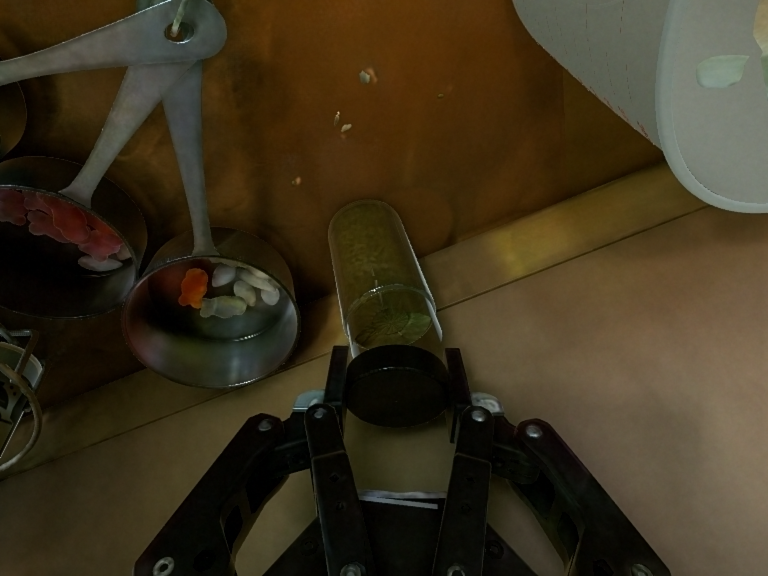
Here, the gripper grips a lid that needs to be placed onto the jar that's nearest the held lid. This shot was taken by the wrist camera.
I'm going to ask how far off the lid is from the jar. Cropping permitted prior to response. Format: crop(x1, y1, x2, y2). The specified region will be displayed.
crop(320, 240, 490, 410)
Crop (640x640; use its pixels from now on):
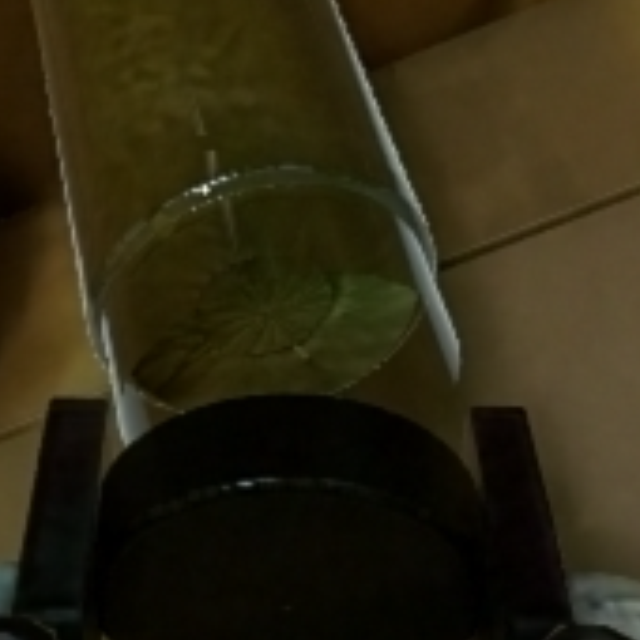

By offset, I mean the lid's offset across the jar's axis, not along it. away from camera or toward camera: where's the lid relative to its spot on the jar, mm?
away from camera, 13.6 mm

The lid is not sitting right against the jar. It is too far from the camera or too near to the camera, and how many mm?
Too far from the camera, by 13.6 mm.

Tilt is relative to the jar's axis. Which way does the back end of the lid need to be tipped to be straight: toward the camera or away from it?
The back end needs to be tipped away from the camera.

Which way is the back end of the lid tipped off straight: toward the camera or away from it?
The back end is tipped toward the camera.

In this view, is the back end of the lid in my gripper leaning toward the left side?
Yes

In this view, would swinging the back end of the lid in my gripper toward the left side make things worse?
Yes

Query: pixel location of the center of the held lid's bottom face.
(287, 515)

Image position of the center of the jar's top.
(268, 314)

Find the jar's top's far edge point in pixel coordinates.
(293, 408)

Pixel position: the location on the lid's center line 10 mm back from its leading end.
(288, 588)

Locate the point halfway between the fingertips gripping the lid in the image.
(286, 455)

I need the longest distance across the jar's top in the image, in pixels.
310 px

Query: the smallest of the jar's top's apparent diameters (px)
206 px

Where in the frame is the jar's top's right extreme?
(418, 273)

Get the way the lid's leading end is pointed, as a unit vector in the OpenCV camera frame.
[0.01, -0.67, 0.74]

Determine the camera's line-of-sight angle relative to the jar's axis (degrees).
48°

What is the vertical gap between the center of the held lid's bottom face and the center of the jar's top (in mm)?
19.1 mm

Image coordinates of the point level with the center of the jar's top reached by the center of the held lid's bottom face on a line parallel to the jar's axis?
(254, 392)

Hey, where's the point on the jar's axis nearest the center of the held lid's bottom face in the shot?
(303, 438)

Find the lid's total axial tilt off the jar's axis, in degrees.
12°
